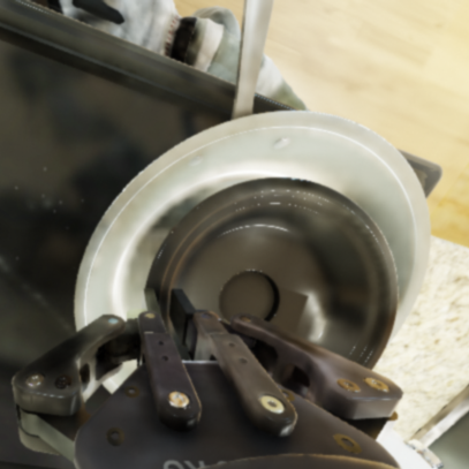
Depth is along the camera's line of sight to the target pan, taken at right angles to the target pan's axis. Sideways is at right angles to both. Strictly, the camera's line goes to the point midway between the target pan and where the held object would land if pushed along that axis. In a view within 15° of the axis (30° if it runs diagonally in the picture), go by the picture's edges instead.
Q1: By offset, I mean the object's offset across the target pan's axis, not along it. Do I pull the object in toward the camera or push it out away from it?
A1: Push it out away from the camera, 20.7 mm.
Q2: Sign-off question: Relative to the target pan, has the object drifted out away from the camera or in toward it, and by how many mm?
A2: In toward the camera, 20.7 mm
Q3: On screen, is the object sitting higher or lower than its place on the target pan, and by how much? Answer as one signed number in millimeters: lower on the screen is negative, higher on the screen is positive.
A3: +2.8 mm
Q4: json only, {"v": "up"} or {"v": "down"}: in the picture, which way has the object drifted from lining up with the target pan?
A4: {"v": "up"}
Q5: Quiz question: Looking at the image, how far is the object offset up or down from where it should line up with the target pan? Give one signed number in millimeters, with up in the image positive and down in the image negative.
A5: +2.8 mm
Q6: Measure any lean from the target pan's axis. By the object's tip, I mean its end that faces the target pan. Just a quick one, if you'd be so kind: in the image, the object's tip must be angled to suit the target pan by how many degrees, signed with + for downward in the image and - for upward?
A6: -12.6°
